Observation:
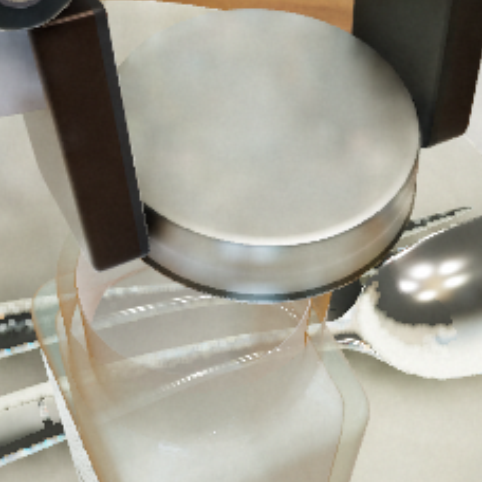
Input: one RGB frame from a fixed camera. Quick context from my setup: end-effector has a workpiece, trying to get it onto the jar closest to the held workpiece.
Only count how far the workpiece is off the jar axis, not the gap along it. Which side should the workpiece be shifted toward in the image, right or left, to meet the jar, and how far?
Left, 8.4 mm
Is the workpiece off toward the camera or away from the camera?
away from the camera
